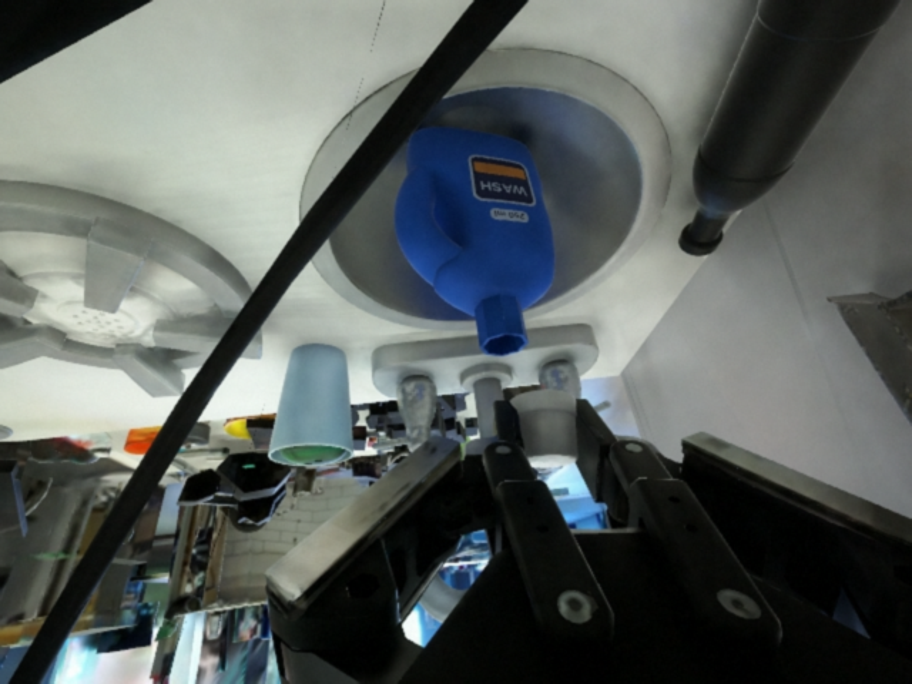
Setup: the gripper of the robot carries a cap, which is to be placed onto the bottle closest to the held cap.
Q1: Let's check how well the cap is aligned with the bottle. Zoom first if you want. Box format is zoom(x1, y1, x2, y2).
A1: zoom(410, 310, 610, 510)
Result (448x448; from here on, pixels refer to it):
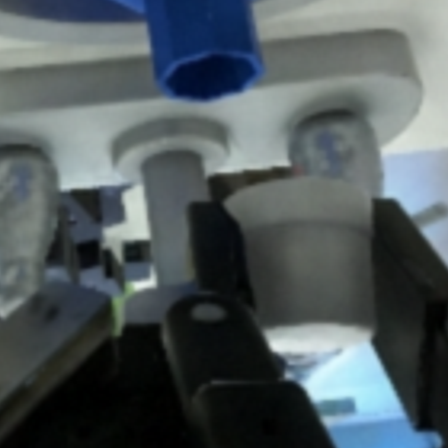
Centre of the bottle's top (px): [210, 77]
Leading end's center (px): [295, 205]
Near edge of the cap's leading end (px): [291, 177]
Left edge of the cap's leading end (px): [221, 210]
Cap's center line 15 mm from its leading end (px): [303, 290]
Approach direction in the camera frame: [-0.10, -0.87, 0.49]
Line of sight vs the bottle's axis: 62 deg
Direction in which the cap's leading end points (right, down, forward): [0.00, -0.87, 0.49]
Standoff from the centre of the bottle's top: 25.8 mm
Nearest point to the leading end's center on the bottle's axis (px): [234, 209]
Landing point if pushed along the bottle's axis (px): [267, 75]
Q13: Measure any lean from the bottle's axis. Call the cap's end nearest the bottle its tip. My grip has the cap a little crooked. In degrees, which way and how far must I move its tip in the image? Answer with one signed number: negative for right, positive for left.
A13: 6°
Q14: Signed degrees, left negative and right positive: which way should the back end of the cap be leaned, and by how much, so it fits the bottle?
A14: +6°
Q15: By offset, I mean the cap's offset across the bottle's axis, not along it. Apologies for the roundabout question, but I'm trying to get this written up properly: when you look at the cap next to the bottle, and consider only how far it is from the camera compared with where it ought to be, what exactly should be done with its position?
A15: Move it closer to the camera
